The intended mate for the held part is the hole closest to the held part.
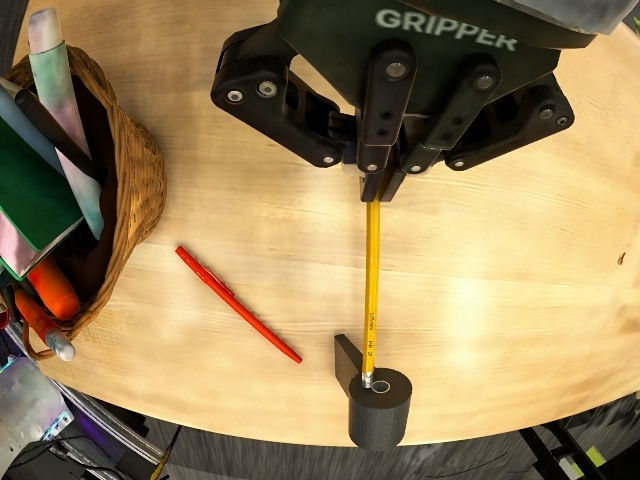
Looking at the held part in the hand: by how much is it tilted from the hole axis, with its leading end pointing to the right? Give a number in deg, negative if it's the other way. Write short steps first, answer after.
Leading end at (367, 384)
50 mm back along its center line: (370, 324)
If it were straight, that would be at (369, 325)
The difference has a component of 1.2 px to the right
At about 1.58 px/mm, that's 1.2 / 1.58 = 0.8 mm
Its tail end leans asin(0.8 / 50) = 1° that way, so its leading end points to the left
Answer: -1

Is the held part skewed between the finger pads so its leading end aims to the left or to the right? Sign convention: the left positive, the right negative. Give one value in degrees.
-1

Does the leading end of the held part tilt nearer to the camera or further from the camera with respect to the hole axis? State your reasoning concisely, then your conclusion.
If it were straight, the held part would be seen about 48° from end-on
It's seen about 51° from end-on
Its tail end leans 51 - 48 = 3° further from the camera, so its leading end points nearer to the camera
Answer: Nearer
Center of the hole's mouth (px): (380, 386)
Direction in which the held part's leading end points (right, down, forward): [0.02, 0.98, 0.22]
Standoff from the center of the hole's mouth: 1.8 mm
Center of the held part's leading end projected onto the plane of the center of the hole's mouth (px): (367, 386)
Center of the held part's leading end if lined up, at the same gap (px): (380, 384)
